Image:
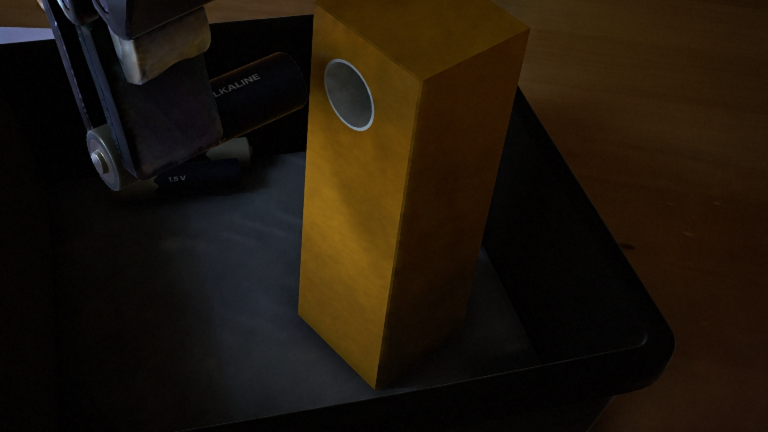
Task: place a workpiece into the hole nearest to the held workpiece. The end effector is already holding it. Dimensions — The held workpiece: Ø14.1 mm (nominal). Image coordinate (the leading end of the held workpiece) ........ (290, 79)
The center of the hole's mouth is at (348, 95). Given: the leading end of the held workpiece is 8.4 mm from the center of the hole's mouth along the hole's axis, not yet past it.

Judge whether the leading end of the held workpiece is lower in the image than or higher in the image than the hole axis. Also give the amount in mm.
Higher, 9.0 mm
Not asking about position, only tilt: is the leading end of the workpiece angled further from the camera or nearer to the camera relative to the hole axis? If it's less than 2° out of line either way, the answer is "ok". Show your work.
If it were straight, the workpiece would be seen about 60° from end-on
It's seen about 63° from end-on
Its tail end leans 63 - 60 = 3° further from the camera, so its leading end points nearer to the camera
Answer: Nearer
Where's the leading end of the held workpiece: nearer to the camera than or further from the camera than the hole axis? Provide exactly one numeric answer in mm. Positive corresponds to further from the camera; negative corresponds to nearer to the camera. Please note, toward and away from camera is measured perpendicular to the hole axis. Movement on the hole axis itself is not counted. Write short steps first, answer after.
Leading end at (290, 79), hole at (348, 95)
Gap along the axis ≈ 8.4 mm
Pushed straight in, it lands at (318, 67)
Its miss has a component of 15.8 px further from the camera
Scale that way ≈ 2.24 px/mm
Offset = 15.8 / 2.24 = 7.1 mm
Answer: +7.1
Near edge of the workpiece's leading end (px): (303, 73)
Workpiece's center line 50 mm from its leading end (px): (98, 163)
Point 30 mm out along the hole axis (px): (245, 144)
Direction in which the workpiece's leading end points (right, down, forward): [0.78, -0.42, 0.47]
